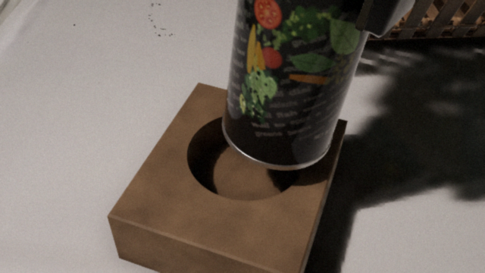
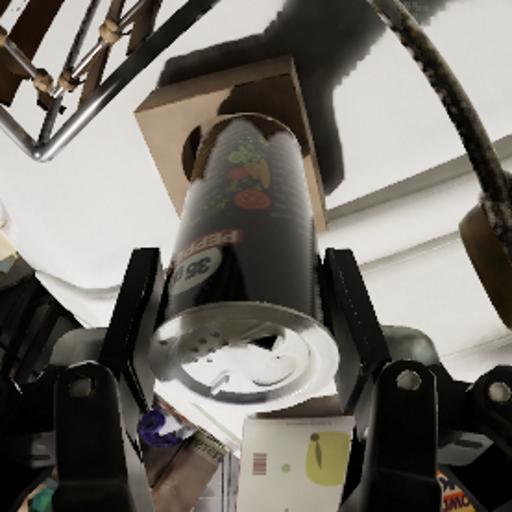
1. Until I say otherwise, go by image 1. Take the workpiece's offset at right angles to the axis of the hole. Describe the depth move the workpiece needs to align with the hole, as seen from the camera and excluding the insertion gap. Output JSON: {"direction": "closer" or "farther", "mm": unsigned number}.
{"direction": "closer", "mm": 2.9}

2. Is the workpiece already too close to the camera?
No

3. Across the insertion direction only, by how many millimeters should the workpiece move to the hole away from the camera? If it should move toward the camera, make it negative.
-2.9 mm

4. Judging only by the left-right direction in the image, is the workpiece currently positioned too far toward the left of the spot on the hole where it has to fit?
No

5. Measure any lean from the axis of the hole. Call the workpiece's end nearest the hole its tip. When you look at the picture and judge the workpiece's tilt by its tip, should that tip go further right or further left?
The tip should go further right.
